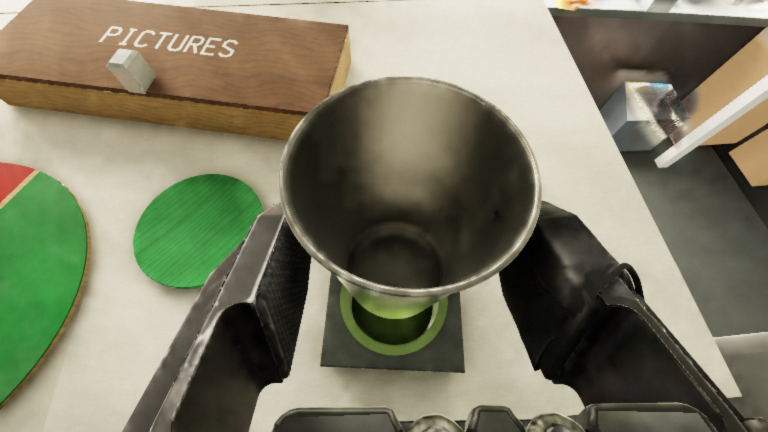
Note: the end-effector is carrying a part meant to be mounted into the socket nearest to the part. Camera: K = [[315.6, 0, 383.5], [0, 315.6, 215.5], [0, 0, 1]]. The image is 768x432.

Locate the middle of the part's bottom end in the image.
[394, 269]
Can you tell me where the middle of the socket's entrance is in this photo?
[393, 296]
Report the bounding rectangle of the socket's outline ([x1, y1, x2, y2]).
[349, 254, 438, 344]
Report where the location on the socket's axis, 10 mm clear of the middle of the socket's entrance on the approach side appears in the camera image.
[395, 292]
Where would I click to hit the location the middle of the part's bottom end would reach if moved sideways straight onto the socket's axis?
[397, 282]
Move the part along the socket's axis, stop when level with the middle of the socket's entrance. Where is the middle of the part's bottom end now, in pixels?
[391, 286]
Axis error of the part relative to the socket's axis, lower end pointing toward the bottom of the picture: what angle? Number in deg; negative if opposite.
0.8
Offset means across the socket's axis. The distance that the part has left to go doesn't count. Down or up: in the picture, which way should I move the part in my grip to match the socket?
down
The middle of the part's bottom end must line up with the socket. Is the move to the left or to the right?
Right
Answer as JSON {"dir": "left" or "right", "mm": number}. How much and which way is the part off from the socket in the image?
{"dir": "left", "mm": 1.4}
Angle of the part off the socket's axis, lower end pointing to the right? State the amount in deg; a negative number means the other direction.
0.5
